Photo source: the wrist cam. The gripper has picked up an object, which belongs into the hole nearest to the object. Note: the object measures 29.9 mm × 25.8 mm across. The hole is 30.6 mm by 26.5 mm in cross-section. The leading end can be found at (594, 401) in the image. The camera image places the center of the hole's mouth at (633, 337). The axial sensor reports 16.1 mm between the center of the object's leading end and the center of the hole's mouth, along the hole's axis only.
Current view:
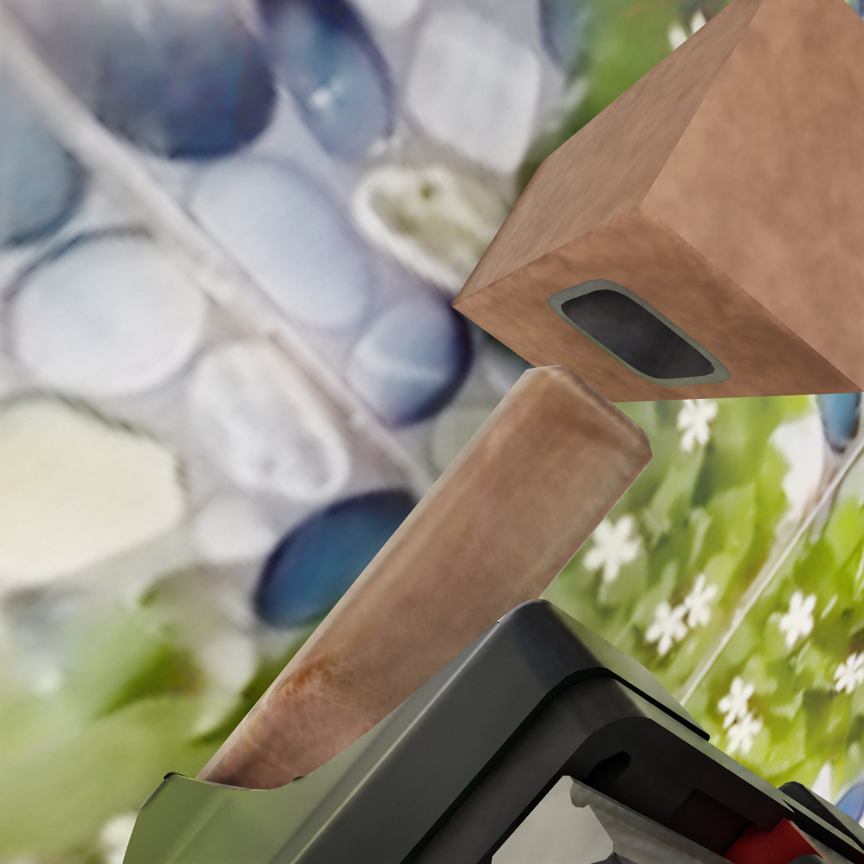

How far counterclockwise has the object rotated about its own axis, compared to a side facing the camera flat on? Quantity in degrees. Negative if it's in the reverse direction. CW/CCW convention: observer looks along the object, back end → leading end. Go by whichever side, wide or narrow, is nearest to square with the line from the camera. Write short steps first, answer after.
Across its leading end, its midline runs from (547, 361) to (641, 441)
Square to the camera, that would run from (544, 363) to (646, 440)
So it's rolled about 14° clockwise
=> -14
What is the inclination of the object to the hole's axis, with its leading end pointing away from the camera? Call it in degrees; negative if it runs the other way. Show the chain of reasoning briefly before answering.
If it were straight, the object would be seen about 73° from end-on
It's seen about 79° from end-on
Its back end leans 79 - 73 = 6° farther from the camera, so its leading end points closer to the camera
=> -6
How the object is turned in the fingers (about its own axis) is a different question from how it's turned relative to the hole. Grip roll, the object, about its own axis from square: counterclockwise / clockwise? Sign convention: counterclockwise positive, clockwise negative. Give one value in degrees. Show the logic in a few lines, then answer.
Across its leading end, its midline runs from (547, 361) to (641, 441)
Square in the fingers, that would run from (557, 363) to (629, 436)
So it's rolled about 23° counterclockwise
=> 23
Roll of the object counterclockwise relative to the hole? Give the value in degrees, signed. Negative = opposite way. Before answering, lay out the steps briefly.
Across its leading end, its midline runs from (547, 361) to (641, 441)
Matched to the hole, that would run from (550, 361) to (637, 440)
So it's rolled about 9° counterclockwise
=> 9
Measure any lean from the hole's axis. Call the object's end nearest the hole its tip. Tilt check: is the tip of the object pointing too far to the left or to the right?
right
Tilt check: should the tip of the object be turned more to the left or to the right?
left
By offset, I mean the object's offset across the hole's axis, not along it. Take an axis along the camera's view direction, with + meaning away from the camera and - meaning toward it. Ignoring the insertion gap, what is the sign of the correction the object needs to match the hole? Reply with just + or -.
-
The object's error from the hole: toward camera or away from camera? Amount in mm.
Away from camera, 1.5 mm.
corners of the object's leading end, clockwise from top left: (534, 364), (561, 358), (664, 444), (622, 437)
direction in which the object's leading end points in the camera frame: [0.63, -0.78, 0.00]
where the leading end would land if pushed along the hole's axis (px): (631, 339)
